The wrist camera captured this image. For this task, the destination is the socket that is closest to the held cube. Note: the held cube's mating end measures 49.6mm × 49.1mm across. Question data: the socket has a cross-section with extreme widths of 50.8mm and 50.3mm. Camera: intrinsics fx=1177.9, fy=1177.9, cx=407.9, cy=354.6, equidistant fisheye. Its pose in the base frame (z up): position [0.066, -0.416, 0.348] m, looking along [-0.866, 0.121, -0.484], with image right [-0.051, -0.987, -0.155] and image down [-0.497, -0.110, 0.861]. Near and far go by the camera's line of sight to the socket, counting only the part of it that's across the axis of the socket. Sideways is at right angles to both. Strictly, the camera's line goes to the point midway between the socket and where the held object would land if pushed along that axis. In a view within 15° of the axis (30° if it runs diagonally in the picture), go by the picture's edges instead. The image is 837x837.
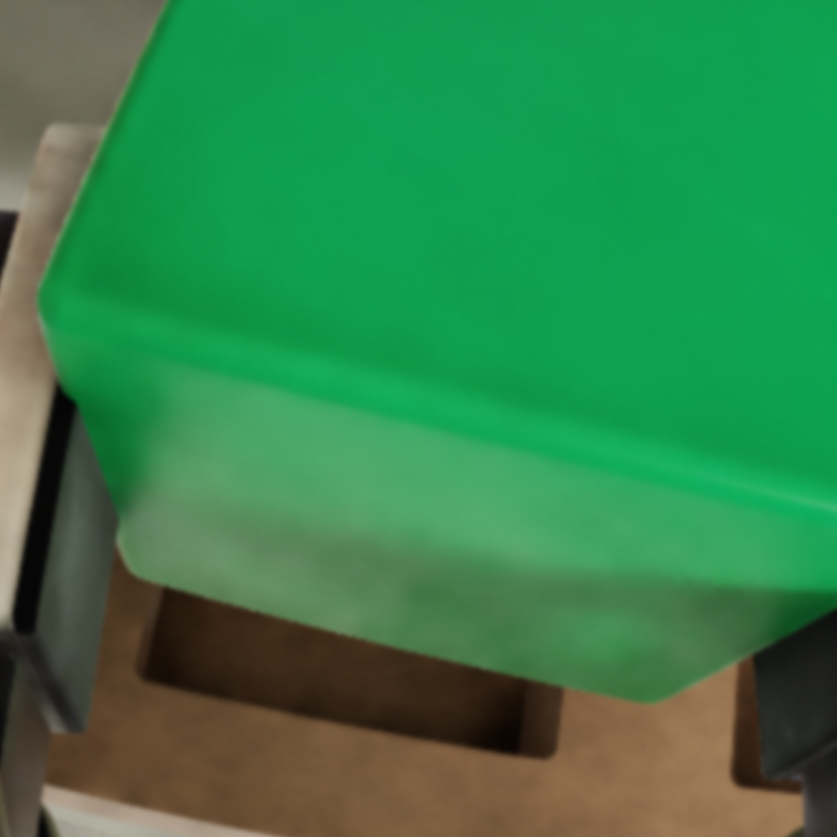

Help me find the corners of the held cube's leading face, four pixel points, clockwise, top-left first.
(272, 131), (719, 249), (660, 711), (119, 577)

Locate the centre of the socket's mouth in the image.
(381, 522)

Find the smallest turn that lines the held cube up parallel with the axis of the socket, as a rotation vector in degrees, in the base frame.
[0, 2, -4]

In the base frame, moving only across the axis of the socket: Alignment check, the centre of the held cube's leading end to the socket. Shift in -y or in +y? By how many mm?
1 mm +y

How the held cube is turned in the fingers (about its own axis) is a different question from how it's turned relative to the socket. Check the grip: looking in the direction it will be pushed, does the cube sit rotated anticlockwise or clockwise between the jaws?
It sits rotated clockwise between the jaws.

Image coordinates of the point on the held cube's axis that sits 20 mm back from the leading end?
(489, 295)

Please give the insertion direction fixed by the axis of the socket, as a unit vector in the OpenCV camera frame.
[-0.19, 0.46, 0.87]

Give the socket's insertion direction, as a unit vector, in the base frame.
[-0.97, 0.24, 0.00]

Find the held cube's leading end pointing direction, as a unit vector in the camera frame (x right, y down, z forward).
[-0.12, 0.44, 0.89]

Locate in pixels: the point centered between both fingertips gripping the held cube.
(465, 222)

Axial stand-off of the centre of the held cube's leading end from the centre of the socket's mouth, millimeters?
36 mm

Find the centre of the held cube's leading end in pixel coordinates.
(450, 398)

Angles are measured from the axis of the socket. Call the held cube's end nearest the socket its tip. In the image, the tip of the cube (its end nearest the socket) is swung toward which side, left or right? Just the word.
right

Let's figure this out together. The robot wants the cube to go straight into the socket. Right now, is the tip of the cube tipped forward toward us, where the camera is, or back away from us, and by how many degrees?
Back away from us, 3 degrees.

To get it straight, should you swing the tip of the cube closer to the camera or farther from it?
closer

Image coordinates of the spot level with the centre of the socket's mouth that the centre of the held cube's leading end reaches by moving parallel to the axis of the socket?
(385, 524)

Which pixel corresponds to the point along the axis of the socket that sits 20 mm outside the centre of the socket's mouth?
(412, 460)

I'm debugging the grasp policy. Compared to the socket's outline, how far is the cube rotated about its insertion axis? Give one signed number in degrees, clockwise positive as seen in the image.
3°
